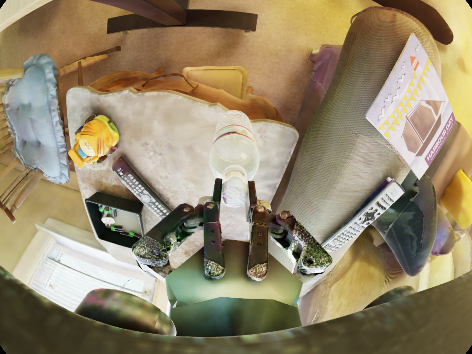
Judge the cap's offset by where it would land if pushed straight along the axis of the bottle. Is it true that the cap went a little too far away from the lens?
No
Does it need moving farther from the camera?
Yes.
